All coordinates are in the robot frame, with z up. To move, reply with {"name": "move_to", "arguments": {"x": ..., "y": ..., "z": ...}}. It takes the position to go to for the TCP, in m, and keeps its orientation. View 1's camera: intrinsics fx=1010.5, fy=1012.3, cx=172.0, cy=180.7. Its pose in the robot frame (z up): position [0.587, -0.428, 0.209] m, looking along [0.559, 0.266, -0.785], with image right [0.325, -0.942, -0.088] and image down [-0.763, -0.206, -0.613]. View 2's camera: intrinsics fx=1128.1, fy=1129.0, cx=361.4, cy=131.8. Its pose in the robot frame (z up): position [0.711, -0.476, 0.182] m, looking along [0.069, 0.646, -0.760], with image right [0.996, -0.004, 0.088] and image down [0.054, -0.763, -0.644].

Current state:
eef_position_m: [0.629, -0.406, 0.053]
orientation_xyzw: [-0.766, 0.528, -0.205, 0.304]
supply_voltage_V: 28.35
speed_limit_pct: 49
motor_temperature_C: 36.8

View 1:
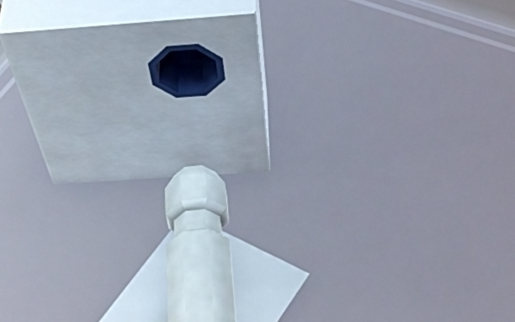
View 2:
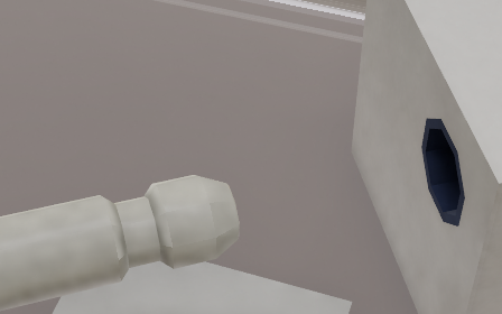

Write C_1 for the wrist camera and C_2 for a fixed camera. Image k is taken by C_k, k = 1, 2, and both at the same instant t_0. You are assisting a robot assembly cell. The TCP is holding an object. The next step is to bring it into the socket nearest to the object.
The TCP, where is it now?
[0.629, -0.406, 0.053]
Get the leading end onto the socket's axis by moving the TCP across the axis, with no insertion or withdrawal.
{"name": "move_to", "arguments": {"x": 0.628, "y": -0.403, "z": 0.048}}
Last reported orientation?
[-0.766, 0.528, -0.205, 0.304]
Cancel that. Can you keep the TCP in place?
{"name": "move_to", "arguments": {"x": 0.629, "y": -0.406, "z": 0.053}}
